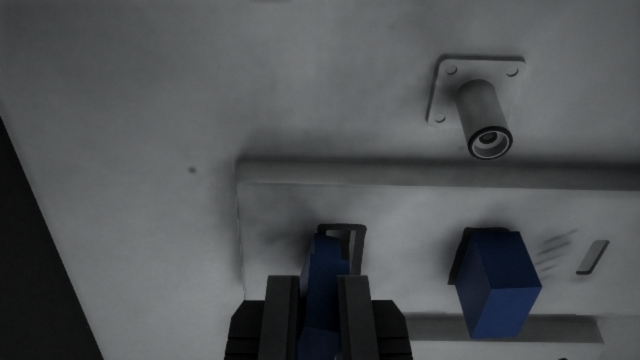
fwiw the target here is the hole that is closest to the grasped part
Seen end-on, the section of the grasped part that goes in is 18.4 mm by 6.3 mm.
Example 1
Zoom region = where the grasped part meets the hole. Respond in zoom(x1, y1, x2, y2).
zoom(260, 140, 480, 360)
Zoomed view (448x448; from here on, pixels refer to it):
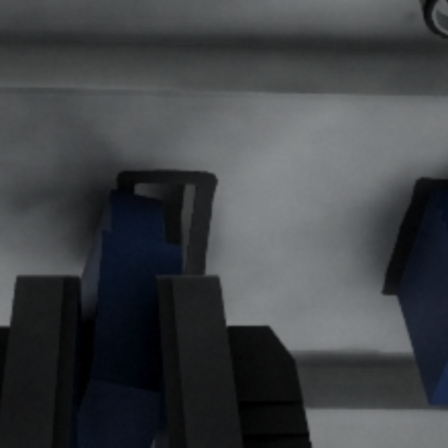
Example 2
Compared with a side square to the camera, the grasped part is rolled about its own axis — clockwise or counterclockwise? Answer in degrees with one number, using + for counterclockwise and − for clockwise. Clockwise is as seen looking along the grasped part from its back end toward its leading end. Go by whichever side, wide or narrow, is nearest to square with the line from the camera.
-16
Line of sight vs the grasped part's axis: 39°
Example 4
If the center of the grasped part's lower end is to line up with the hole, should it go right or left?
Right
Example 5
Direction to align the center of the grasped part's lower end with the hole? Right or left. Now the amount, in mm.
5.6 mm right
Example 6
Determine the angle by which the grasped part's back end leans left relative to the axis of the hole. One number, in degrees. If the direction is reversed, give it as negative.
-1
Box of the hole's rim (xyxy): [127, 182, 198, 282]
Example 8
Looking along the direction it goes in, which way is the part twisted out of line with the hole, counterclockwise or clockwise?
It's twisted 13° clockwise out of line.
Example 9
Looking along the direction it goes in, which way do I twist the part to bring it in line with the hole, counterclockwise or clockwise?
Twist it 13° counterclockwise.
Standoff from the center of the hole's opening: 3.0 mm
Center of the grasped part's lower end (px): (116, 253)
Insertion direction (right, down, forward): [-0.01, -0.70, 0.71]
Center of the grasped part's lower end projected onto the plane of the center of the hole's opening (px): (115, 233)
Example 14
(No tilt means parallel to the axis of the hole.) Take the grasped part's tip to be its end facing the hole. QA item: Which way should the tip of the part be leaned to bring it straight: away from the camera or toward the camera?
The tip should be leaned 13° toward the camera.
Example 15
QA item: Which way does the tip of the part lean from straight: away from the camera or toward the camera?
The tip leans 13° away from the camera.
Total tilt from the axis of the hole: 13°
